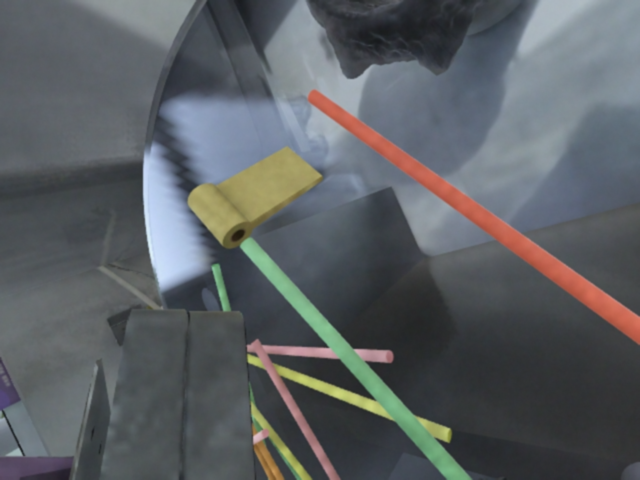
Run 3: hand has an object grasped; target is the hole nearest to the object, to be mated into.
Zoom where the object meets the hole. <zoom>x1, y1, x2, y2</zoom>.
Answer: <zoom>190, 210, 290, 310</zoom>
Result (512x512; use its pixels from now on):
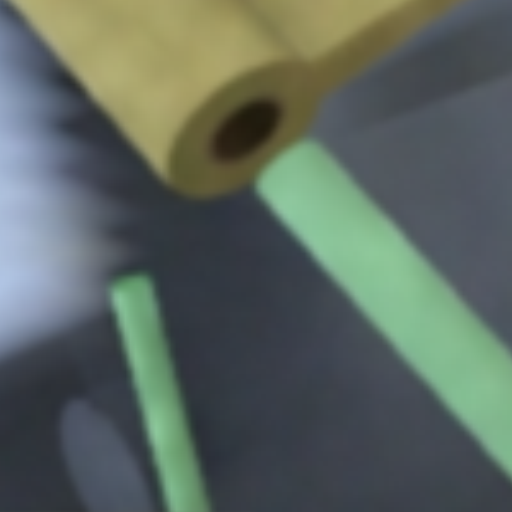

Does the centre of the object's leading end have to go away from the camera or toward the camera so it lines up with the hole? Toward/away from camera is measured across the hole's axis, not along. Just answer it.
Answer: away

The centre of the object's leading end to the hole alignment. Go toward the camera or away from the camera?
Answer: away

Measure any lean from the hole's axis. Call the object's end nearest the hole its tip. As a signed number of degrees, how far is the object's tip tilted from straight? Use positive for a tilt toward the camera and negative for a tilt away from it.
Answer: +8°

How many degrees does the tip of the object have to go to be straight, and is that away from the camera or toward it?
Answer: 8°, away from the camera

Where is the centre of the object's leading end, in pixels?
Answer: (287, 166)

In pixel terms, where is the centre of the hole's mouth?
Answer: (246, 130)

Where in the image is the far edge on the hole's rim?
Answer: (260, 145)

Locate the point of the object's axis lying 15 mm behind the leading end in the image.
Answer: (410, 303)

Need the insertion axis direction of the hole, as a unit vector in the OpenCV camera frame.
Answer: [-0.68, -0.65, 0.35]

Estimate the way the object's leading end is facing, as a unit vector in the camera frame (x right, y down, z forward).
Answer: [-0.68, -0.70, 0.21]

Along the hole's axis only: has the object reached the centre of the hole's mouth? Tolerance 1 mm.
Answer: no

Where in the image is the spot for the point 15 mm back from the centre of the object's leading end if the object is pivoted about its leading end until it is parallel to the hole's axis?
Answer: (404, 296)

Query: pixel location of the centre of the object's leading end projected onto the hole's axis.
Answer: (305, 195)

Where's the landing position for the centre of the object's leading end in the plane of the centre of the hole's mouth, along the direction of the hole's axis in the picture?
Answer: (226, 99)
